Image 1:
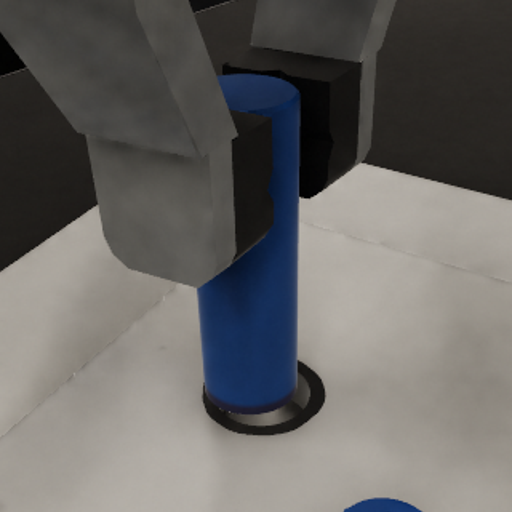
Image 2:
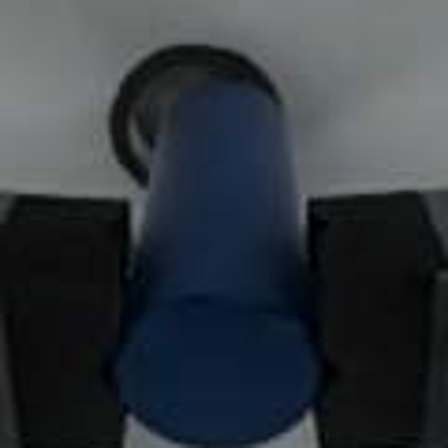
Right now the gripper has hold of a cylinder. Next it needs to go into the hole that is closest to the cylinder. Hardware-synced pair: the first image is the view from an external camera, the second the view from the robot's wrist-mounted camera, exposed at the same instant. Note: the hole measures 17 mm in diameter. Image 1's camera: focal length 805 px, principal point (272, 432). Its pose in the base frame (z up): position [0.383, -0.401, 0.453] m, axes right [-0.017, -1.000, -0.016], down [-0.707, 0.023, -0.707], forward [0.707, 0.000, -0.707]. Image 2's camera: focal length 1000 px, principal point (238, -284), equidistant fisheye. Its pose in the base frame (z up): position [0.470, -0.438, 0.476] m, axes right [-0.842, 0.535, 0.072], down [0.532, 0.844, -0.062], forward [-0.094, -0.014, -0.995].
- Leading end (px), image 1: (250, 387)
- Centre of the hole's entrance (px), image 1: (262, 392)
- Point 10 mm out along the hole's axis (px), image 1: (260, 349)
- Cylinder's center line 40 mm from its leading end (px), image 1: (245, 164)
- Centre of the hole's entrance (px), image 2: (198, 127)
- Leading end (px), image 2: (225, 139)
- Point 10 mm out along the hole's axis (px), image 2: (201, 156)
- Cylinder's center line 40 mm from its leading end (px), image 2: (219, 309)
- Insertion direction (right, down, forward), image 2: [-0.07, 0.06, 1.00]
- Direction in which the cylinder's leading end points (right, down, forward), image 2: [0.00, 0.04, 1.00]
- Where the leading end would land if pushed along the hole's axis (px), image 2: (223, 129)
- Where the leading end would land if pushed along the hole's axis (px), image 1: (251, 402)
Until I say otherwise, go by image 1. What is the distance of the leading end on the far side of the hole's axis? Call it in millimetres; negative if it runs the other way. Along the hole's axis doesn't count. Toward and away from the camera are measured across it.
-2
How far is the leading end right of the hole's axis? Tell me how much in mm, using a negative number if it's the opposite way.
-2
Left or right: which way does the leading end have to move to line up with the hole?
Right
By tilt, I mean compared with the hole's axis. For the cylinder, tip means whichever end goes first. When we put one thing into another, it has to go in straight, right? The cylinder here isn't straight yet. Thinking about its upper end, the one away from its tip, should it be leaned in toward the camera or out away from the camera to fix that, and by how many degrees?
In toward the camera, 4 degrees.
